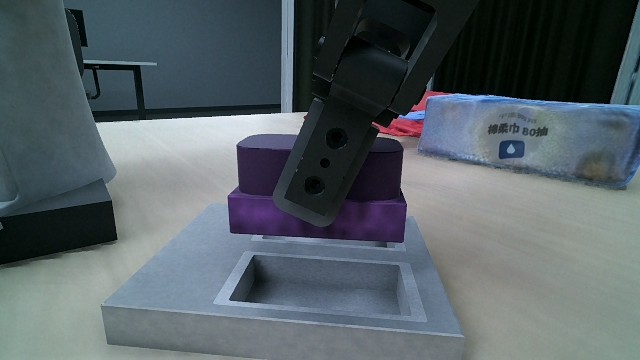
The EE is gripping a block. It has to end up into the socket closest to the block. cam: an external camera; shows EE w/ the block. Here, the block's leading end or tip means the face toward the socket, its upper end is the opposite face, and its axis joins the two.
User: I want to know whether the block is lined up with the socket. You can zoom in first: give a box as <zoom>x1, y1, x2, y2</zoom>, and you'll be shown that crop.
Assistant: <zoom>200, 40, 520, 360</zoom>
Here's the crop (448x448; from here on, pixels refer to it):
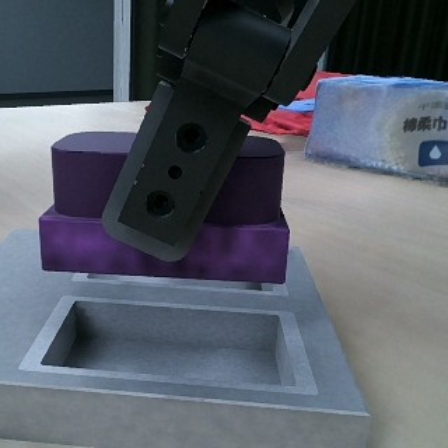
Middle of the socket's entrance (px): (171, 337)
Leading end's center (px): (166, 253)
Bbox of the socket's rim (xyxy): [39, 299, 296, 386]
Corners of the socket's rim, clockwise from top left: (74, 299), (279, 315), (296, 386), (39, 365)
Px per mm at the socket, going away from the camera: 2.0
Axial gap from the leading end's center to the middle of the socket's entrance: 22.5 mm
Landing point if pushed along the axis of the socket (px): (164, 322)
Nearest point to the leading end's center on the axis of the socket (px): (174, 265)

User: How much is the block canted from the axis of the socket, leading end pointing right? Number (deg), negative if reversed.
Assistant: +1

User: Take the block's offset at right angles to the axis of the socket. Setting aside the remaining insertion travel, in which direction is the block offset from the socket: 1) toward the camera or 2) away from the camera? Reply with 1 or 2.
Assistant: 2

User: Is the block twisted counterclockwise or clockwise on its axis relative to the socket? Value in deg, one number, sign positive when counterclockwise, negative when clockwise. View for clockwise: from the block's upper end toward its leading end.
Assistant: -1

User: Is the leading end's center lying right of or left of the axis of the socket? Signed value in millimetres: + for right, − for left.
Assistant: -2.2

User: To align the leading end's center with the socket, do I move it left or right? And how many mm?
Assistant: Right, 2.2 mm
